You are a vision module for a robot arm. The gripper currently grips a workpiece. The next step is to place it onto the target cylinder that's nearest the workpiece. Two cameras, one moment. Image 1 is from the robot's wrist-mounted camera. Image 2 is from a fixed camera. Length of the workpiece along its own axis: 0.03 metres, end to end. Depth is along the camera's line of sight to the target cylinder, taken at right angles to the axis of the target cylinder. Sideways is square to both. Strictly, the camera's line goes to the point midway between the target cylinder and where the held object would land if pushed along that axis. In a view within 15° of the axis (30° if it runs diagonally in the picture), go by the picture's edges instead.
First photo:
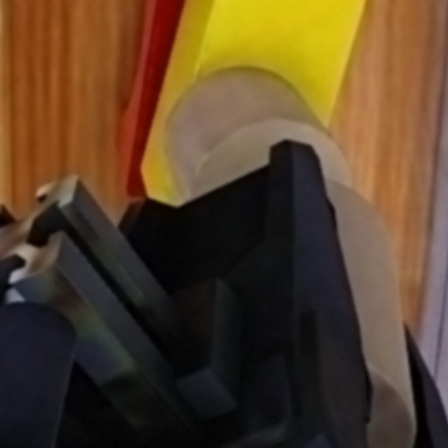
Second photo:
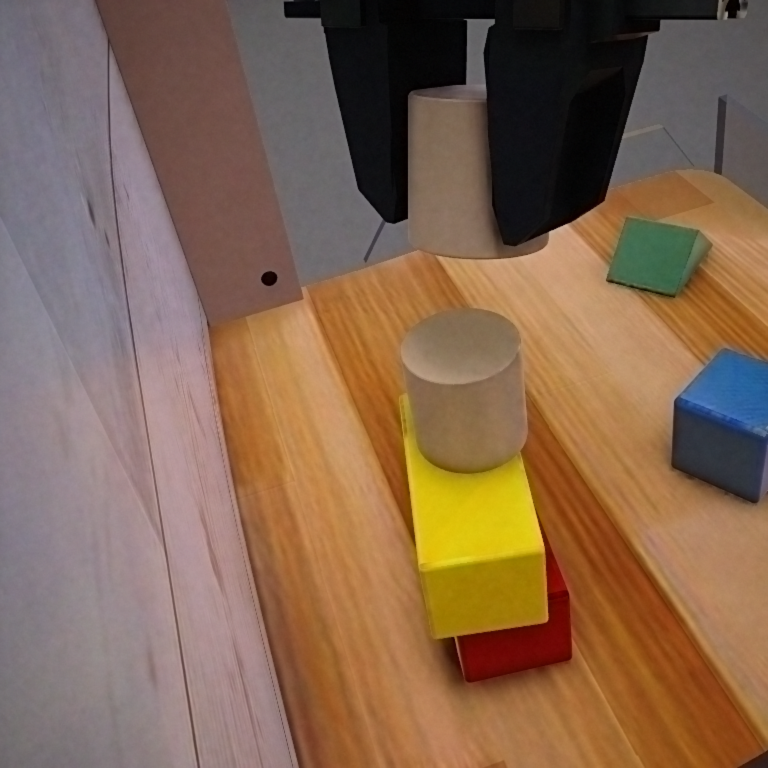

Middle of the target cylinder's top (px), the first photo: (272, 201)
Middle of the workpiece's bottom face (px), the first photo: (286, 256)
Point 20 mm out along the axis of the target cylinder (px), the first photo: (303, 258)
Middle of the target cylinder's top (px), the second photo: (459, 343)
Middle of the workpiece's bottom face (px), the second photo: (477, 241)
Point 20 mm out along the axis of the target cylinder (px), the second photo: (450, 272)
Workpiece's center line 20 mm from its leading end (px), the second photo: (480, 143)
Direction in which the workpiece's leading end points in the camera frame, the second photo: [0.01, 0.92, 0.40]
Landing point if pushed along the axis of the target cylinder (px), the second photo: (489, 350)
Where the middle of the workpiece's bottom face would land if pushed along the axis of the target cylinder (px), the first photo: (243, 171)
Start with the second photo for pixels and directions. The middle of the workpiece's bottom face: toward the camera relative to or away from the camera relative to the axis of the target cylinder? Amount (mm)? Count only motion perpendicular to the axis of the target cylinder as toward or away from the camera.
4 mm toward
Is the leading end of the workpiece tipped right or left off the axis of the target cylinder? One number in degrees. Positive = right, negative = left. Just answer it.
-8
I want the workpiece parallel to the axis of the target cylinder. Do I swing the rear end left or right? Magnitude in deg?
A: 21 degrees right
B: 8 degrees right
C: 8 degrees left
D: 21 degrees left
C
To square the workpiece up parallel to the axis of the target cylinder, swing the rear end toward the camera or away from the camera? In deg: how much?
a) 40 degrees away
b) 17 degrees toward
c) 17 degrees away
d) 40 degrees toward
b
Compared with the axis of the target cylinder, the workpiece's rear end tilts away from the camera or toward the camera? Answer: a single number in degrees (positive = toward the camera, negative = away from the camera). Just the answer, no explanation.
-17
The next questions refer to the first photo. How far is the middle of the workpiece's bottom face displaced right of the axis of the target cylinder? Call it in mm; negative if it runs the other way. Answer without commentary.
-2
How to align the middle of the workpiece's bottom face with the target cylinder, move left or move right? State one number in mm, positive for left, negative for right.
-2
